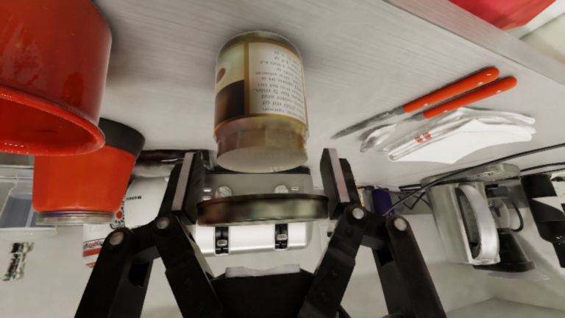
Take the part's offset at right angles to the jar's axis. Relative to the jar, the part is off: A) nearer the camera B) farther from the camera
A
